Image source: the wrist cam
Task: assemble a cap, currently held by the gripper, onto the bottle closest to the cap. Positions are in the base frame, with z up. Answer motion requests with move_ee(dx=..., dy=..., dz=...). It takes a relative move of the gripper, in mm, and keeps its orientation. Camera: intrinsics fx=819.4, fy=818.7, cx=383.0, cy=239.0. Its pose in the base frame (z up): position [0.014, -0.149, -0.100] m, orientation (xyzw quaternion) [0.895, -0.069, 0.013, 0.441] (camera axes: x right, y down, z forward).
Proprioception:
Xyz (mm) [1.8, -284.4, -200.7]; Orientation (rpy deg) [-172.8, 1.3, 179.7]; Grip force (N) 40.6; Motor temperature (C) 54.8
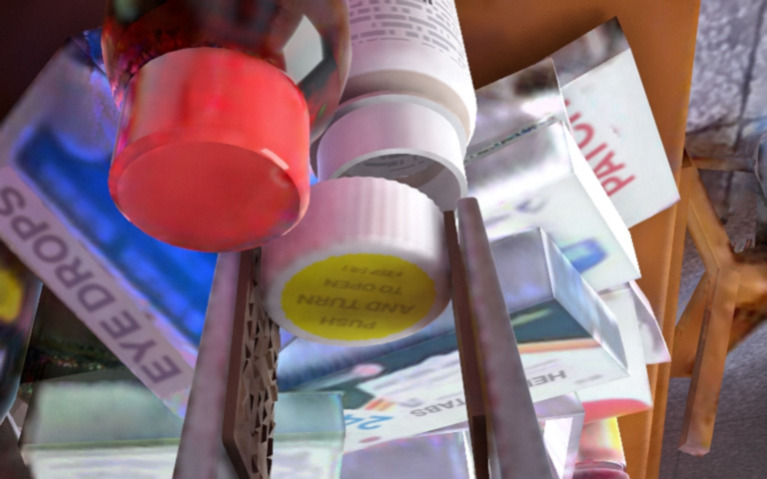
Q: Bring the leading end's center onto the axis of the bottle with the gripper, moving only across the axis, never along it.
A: move_ee(dx=8.8, dy=0.9, dz=0.0)
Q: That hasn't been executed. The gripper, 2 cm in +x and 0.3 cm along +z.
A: move_ee(dx=20.0, dy=0.0, dz=3.0)
